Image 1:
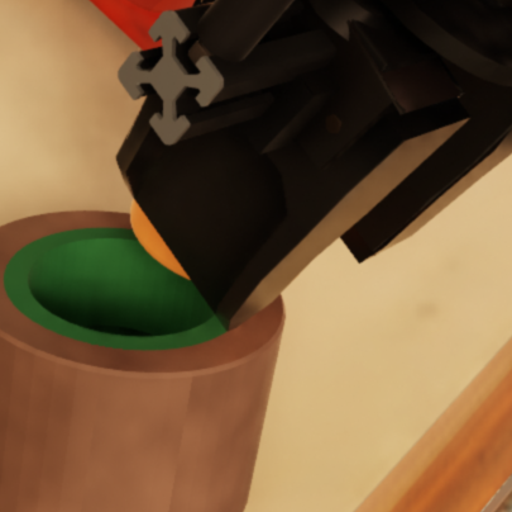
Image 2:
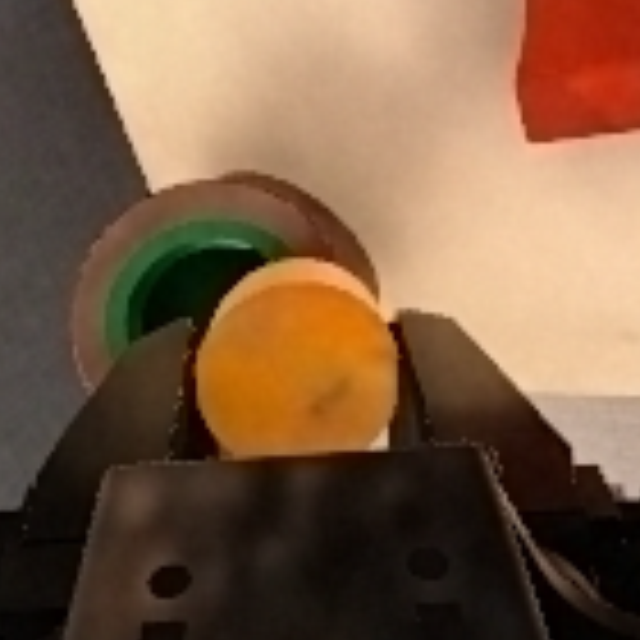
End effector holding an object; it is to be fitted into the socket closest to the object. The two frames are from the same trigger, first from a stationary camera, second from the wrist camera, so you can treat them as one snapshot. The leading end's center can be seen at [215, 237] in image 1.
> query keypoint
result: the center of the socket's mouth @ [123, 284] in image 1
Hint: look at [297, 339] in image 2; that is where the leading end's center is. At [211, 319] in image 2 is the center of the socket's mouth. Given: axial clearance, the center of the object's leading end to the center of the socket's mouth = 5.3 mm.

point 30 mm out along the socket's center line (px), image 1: [153, 85]
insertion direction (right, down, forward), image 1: [-0.14, 0.87, 0.47]
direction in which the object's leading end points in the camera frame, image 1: [-0.29, 0.77, 0.57]
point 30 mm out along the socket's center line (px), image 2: [185, 318]
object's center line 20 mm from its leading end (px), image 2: [297, 371]
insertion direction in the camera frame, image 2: [-0.01, 0.08, 1.00]
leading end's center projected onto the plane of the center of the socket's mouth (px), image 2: [298, 338]
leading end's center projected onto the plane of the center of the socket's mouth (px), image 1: [209, 269]
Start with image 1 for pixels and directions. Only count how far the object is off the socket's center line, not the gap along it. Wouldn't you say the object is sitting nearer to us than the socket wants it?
No
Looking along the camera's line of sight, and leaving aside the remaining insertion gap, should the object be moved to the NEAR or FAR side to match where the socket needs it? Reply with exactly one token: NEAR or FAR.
NEAR
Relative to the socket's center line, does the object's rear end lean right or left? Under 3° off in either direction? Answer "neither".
right
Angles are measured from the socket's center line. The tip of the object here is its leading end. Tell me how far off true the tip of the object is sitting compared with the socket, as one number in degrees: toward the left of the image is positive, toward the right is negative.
9°
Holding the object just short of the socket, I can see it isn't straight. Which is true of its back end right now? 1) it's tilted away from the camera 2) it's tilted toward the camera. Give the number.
2
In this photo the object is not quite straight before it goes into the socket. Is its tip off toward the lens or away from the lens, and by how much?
Away from the lens, 7°
